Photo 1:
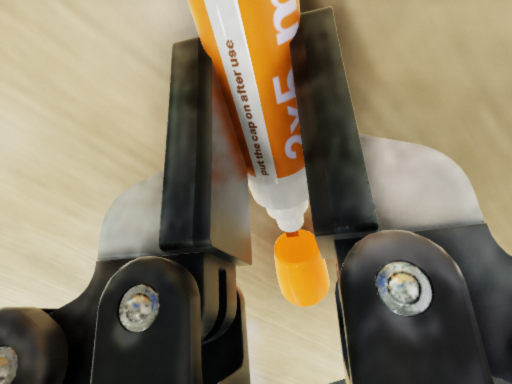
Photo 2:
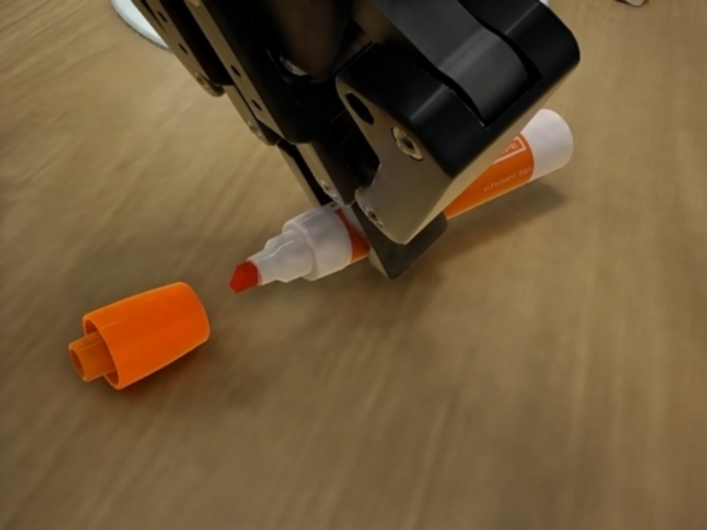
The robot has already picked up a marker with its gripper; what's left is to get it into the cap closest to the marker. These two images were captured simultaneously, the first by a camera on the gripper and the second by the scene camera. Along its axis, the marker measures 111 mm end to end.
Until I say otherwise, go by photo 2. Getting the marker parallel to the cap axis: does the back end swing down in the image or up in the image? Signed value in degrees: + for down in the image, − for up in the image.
0
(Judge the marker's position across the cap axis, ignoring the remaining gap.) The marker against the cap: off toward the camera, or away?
toward the camera
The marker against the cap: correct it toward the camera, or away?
away
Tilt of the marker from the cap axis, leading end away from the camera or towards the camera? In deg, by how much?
1° away
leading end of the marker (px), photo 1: (293, 232)
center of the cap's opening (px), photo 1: (296, 246)
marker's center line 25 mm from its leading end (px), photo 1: (279, 167)
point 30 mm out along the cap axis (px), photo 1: (281, 176)
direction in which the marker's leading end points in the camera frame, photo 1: [0.21, 0.72, 0.66]
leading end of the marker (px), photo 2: (232, 284)
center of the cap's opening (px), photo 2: (193, 311)
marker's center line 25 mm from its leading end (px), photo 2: (318, 245)
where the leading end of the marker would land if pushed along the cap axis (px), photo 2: (193, 302)
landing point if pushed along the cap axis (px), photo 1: (297, 254)
